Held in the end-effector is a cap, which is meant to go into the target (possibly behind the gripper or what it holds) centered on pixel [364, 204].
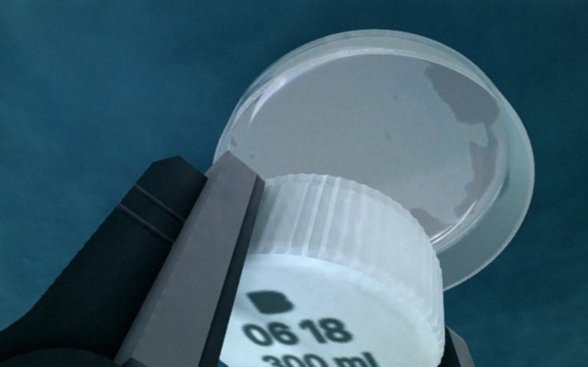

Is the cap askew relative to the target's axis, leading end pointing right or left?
Right
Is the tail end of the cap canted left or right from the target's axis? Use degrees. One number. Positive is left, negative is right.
8
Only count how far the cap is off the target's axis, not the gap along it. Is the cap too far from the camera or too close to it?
Too far from the camera, by 4.8 mm.
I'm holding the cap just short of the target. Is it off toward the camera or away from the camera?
It's off away from the camera.
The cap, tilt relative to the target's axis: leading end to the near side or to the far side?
Near side
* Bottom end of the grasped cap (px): (322, 256)
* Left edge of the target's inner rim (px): (217, 205)
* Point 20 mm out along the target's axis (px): (371, 284)
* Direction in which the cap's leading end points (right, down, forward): [0.22, -0.62, 0.75]
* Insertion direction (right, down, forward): [0.09, -0.57, 0.82]
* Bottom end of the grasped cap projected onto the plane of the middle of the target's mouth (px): (323, 224)
